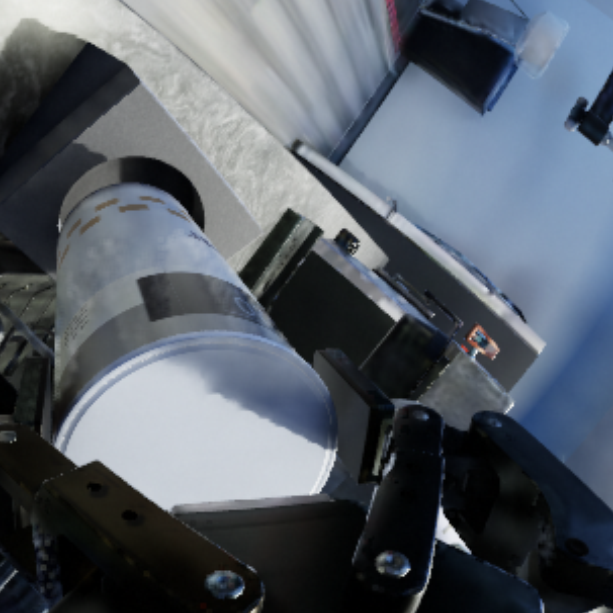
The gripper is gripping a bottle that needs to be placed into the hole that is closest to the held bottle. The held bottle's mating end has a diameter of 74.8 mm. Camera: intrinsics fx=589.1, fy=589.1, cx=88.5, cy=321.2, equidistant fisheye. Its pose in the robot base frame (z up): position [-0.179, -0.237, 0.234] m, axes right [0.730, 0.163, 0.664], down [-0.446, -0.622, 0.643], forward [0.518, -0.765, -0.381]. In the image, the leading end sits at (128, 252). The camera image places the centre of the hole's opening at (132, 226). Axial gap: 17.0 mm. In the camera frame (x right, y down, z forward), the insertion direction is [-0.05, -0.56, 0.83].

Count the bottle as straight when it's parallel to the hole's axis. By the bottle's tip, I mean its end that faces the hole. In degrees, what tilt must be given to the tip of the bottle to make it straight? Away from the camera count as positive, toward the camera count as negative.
-9°
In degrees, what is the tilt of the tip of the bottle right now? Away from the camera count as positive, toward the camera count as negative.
+9°
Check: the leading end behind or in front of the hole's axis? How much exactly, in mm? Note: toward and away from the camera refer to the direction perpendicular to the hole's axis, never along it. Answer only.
behind, 5.9 mm
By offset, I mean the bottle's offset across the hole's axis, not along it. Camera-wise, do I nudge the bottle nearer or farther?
nearer
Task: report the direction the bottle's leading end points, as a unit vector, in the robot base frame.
[0.62, -0.45, -0.64]
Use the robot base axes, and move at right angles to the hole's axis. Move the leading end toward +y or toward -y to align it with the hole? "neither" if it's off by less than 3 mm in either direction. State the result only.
+y
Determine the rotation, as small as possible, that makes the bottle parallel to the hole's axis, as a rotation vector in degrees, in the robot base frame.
[7, 2, 6]
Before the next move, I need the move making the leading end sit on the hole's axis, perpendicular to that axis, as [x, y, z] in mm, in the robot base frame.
[3.7, 7.4, 0.2]
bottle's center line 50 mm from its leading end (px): (139, 287)
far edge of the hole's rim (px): (147, 287)
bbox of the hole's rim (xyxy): [58, 156, 204, 289]
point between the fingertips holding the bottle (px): (180, 376)
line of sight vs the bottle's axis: 19°
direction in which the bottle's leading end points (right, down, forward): [-0.04, -0.41, 0.91]
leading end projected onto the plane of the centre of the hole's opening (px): (124, 238)
